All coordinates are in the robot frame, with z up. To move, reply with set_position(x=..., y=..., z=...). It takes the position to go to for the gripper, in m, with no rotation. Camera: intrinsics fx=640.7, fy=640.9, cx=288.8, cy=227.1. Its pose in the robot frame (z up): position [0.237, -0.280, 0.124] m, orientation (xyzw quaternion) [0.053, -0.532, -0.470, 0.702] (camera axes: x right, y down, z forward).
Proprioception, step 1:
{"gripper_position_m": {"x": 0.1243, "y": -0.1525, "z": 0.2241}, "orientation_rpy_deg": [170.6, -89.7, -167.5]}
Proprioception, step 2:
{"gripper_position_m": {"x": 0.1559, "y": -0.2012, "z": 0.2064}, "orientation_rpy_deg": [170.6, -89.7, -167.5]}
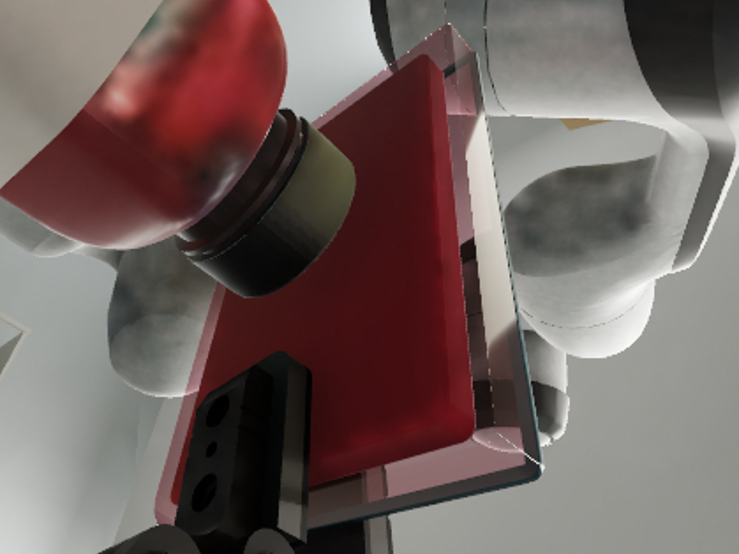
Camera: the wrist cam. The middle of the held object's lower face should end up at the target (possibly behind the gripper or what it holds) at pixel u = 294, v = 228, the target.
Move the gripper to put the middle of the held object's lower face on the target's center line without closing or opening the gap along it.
set_position(x=0.1545, y=-0.2002, z=0.2064)
